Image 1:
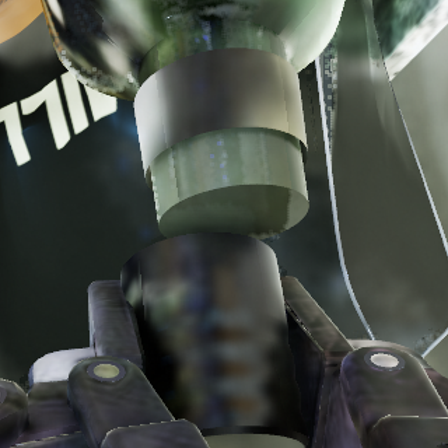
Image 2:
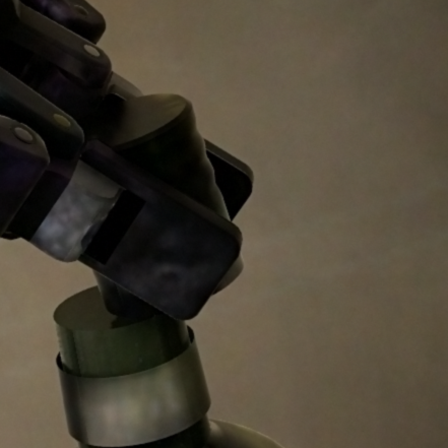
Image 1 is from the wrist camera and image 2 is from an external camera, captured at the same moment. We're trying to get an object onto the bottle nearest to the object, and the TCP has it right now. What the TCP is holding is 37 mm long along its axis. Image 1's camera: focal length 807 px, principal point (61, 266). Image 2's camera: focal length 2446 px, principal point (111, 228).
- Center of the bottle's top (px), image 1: (232, 218)
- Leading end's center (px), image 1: (197, 271)
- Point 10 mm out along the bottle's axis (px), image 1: (240, 268)
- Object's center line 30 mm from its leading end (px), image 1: (216, 417)
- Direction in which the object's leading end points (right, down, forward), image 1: [-0.04, -0.88, 0.47]
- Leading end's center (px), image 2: (174, 283)
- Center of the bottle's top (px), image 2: (115, 303)
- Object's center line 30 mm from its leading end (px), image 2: (130, 154)
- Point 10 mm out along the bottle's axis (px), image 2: (106, 261)
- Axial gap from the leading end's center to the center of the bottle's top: 5 mm
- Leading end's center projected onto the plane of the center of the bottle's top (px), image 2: (178, 303)
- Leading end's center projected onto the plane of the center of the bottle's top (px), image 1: (194, 249)
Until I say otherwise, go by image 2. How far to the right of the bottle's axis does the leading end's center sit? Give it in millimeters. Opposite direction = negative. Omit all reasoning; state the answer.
13
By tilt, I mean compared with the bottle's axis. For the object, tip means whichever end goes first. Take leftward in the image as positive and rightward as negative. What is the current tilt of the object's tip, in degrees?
-6.8°
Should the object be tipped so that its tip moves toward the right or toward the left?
Its tip should move toward the left.
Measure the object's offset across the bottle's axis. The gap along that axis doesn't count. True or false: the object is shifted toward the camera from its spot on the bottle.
True
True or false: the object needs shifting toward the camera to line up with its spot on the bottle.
False
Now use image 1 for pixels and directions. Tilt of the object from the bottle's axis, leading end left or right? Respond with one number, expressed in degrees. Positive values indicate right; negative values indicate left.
-0.5
